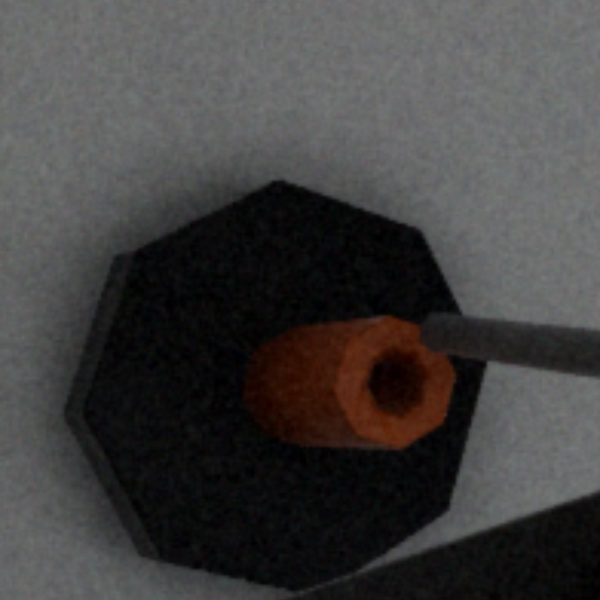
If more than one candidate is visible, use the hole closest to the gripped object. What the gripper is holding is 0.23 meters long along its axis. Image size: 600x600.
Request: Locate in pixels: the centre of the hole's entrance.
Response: [396, 382]
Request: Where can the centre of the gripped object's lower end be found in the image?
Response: [433, 332]
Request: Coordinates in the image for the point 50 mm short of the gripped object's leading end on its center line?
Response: [563, 349]
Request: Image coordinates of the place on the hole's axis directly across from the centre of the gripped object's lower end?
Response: [427, 380]
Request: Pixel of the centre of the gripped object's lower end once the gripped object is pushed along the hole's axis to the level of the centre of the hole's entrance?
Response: [402, 335]
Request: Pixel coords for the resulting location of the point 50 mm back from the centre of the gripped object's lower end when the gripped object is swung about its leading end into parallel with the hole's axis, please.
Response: [595, 316]
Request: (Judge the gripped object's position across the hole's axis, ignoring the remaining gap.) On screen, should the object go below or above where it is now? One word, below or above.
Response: below
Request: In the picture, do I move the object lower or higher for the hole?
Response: Move it lower in the picture.
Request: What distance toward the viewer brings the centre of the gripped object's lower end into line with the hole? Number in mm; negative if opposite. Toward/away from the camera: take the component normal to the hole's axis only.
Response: 2
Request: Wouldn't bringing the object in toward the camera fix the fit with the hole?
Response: Yes
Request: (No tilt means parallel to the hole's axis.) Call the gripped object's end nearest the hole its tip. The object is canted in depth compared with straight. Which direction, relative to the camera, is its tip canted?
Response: Away from the camera
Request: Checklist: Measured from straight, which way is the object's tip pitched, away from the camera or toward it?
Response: The tip is pitched 6° away from the camera.
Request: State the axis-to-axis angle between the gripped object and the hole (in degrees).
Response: 7 degrees
